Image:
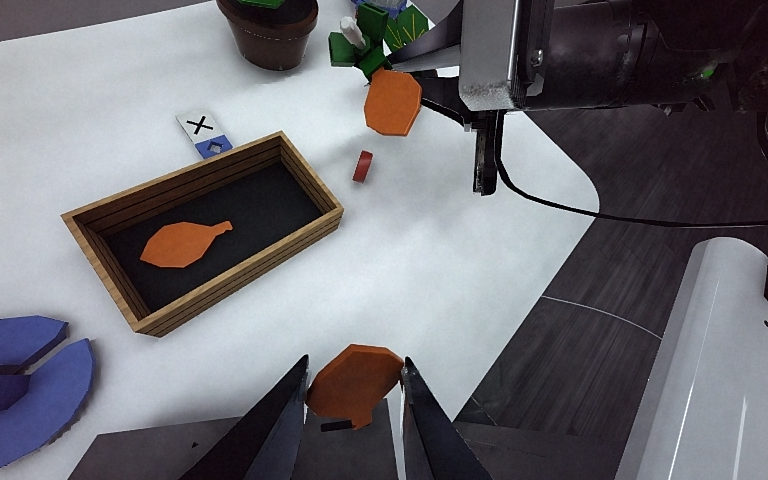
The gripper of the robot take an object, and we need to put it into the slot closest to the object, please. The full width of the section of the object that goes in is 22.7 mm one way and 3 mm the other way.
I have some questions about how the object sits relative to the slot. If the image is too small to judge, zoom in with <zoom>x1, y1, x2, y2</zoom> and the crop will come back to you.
<zoom>220, 190, 510, 480</zoom>
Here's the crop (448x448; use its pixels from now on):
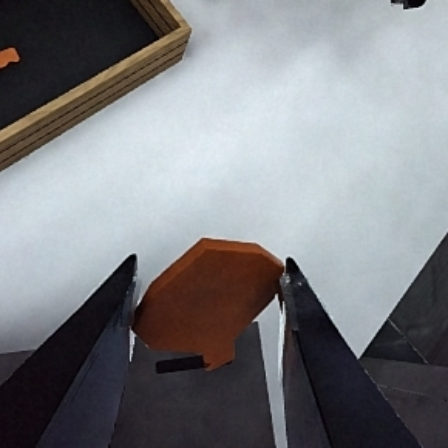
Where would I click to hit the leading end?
[218, 360]
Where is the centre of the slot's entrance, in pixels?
[193, 362]
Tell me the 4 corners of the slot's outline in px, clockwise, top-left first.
[155, 361], [231, 351], [232, 363], [154, 374]
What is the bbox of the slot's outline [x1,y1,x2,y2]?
[154, 351, 232, 374]
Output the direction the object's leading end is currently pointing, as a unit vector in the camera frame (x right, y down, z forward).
[0.00, 0.77, 0.64]
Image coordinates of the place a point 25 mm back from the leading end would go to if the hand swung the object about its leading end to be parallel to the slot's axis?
[214, 300]
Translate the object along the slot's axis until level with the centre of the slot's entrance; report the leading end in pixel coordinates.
[222, 401]
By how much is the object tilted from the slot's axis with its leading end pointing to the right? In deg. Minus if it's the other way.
+2
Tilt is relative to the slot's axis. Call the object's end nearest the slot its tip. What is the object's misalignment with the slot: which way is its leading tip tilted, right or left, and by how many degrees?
Right, 2 degrees
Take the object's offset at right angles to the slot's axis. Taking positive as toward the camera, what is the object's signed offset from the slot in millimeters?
+12.4 mm
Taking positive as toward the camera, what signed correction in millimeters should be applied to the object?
-12.4 mm
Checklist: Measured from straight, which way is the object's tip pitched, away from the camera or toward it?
The tip is pitched 10° away from the camera.
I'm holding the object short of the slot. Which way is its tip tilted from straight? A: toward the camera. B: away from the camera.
B
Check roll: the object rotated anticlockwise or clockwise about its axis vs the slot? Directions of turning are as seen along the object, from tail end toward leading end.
Anticlockwise
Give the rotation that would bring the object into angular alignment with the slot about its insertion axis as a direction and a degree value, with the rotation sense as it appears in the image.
clockwise 15 deg
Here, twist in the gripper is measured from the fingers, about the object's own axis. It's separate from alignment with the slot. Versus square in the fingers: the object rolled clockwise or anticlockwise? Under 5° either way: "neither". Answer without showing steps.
Anticlockwise
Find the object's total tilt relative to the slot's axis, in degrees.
10
